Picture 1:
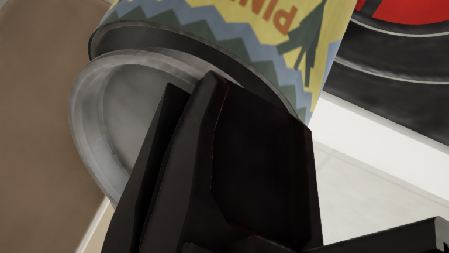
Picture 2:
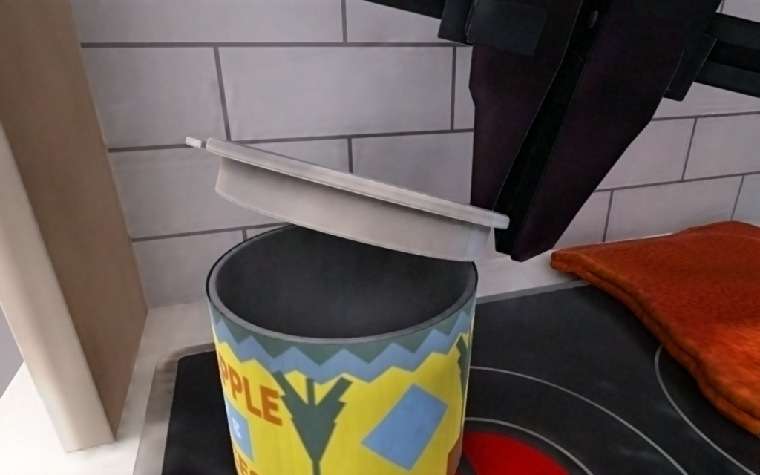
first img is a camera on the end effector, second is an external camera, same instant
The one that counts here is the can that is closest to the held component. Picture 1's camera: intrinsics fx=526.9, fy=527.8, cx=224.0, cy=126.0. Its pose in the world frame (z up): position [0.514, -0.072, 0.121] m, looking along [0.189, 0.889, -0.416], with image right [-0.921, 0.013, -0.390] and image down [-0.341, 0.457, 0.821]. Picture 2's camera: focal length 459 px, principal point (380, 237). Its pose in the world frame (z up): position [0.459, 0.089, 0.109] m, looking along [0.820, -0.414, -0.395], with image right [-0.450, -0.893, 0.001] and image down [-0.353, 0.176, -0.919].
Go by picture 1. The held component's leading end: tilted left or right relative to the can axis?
Right
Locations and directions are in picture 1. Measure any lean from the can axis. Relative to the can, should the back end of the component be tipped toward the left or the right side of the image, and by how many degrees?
Toward the right side, 13 degrees
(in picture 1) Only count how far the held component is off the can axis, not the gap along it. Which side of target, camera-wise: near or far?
Near.
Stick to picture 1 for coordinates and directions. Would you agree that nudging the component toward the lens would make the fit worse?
Yes
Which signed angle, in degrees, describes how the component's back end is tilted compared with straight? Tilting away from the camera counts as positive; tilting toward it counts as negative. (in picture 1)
-18°
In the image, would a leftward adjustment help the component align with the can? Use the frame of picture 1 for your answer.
Yes
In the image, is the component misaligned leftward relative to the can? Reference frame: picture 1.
No
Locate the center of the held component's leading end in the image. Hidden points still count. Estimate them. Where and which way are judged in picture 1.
(189, 147)
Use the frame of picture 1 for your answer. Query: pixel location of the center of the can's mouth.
(192, 101)
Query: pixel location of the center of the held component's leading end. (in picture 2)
(351, 222)
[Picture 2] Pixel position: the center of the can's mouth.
(344, 265)
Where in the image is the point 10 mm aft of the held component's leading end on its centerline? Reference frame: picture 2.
(363, 178)
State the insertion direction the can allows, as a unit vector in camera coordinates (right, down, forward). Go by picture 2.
[0.00, 0.92, 0.39]
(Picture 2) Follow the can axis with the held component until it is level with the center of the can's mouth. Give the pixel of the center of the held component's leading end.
(353, 274)
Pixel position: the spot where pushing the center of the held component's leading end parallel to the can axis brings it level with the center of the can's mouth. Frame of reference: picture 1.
(209, 107)
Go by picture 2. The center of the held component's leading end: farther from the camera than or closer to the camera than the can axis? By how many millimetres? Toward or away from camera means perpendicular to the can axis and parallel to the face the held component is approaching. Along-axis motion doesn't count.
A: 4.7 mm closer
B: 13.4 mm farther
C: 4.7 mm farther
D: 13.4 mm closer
A
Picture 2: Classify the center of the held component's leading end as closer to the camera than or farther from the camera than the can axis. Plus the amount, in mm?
4.7 mm closer
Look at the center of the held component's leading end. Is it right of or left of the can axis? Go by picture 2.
Right
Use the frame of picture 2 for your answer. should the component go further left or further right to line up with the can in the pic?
further left
